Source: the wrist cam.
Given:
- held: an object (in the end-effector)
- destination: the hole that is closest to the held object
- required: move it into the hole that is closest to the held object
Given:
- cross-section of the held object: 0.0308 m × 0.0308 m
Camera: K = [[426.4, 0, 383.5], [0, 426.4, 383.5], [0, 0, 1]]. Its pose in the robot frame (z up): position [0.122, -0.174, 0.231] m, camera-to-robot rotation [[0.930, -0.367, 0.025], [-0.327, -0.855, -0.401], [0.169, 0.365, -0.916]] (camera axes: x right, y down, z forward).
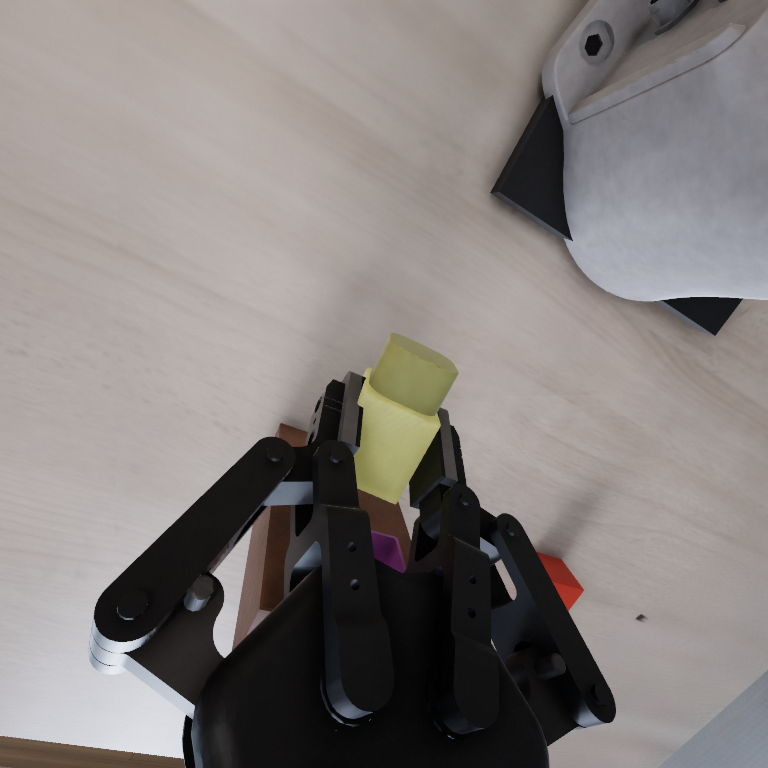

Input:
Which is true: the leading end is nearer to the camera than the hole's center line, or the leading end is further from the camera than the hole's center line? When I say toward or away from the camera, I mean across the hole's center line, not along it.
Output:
further
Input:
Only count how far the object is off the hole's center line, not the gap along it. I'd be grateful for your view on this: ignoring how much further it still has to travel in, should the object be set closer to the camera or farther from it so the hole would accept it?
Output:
closer
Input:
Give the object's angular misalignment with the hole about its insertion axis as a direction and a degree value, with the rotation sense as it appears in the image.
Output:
clockwise 11 deg
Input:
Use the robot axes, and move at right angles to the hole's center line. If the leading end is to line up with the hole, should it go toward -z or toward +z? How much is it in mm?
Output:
+z, 11.1 mm
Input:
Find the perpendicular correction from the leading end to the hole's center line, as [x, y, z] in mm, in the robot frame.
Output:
[11.5, -11.8, 11.1]
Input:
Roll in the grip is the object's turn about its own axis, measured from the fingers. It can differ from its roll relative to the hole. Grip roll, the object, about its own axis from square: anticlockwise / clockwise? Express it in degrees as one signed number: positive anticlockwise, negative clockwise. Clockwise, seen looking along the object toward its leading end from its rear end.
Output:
-10
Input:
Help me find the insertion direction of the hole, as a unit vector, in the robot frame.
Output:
[-0.71, -0.70, 0.00]
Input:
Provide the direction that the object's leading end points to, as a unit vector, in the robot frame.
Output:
[-0.71, -0.70, -0.01]
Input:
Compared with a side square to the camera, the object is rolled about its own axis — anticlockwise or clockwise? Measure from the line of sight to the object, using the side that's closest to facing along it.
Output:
anticlockwise
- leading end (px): [361, 469]
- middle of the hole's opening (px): [369, 556]
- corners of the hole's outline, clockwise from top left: [332, 521], [395, 538], [410, 594], [337, 577]
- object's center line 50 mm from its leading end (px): [417, 363]
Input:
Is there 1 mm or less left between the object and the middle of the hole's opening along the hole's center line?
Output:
no
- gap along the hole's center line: 31.2 mm
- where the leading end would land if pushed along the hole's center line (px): [331, 528]
